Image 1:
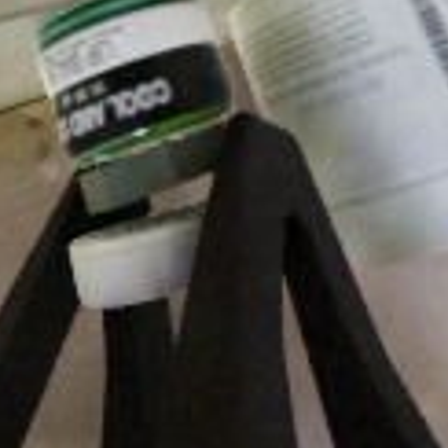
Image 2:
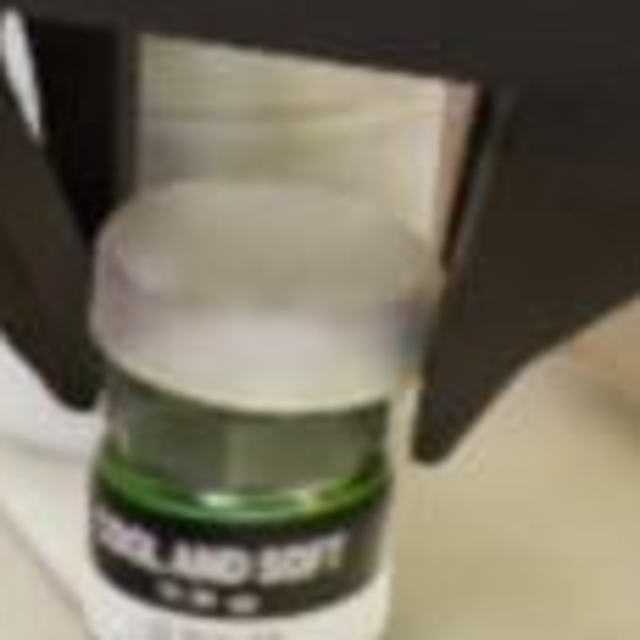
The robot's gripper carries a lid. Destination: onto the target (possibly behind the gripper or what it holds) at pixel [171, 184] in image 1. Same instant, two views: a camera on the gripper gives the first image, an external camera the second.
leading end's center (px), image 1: (169, 214)
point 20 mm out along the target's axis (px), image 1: (213, 314)
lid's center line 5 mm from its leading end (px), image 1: (176, 247)
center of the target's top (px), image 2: (248, 367)
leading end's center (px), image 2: (264, 331)
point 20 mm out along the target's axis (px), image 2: (258, 168)
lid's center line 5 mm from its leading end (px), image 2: (269, 283)
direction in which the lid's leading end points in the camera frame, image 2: [-0.14, 0.92, 0.37]
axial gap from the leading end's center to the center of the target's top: 4 mm
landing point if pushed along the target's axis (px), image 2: (262, 373)
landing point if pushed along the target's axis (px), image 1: (160, 188)
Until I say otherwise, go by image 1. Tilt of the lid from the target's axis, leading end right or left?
right
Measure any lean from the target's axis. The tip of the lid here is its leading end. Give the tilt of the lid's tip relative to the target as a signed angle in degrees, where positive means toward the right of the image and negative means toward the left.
+5°
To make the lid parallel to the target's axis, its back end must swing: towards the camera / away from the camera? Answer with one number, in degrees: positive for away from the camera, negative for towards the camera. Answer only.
1
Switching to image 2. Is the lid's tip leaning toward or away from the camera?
It's leaning away from the camera.
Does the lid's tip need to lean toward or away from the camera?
It needs to lean toward the camera.
